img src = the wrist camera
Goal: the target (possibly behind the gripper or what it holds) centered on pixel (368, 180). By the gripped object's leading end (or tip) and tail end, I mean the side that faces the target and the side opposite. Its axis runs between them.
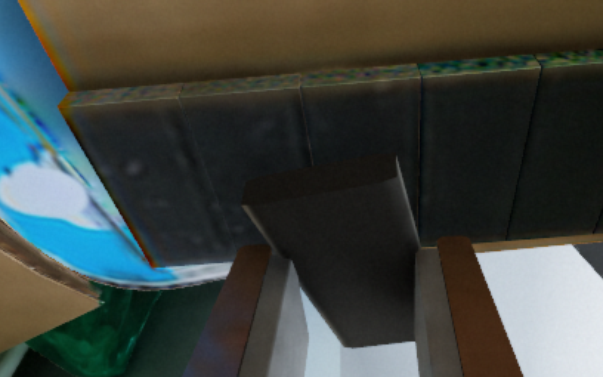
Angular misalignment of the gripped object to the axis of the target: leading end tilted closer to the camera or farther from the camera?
Closer
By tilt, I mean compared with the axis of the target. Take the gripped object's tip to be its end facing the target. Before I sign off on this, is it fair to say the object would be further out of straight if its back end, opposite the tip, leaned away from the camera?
Yes
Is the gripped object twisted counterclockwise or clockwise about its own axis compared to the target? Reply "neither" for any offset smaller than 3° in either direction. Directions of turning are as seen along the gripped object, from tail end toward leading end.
Counterclockwise
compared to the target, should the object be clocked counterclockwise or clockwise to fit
clockwise
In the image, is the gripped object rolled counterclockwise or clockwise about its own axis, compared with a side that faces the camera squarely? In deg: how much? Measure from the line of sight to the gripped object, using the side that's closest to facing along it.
Counterclockwise, 14.2°
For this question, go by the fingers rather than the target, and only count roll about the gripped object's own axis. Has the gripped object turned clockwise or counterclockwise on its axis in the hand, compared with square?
Counterclockwise
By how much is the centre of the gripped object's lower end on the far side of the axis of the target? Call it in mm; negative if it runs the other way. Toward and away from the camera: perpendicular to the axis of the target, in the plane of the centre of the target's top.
-3
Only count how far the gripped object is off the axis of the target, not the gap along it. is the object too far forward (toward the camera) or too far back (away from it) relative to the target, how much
too far forward, 3 mm
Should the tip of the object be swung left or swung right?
It should be swung left.
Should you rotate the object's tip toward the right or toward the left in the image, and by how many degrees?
Toward the left, 3.0°
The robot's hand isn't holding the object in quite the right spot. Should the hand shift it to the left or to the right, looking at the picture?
It should shift it to the right.
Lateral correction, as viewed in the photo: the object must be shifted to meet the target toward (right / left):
Right
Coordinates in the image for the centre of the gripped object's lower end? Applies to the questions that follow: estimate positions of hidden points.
(363, 260)
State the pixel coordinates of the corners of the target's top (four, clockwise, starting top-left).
(298, 85), (422, 75), (418, 248), (328, 256)
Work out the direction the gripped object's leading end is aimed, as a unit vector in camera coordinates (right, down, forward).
[-0.02, -0.80, 0.59]
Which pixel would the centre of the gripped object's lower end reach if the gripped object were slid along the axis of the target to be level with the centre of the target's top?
(356, 169)
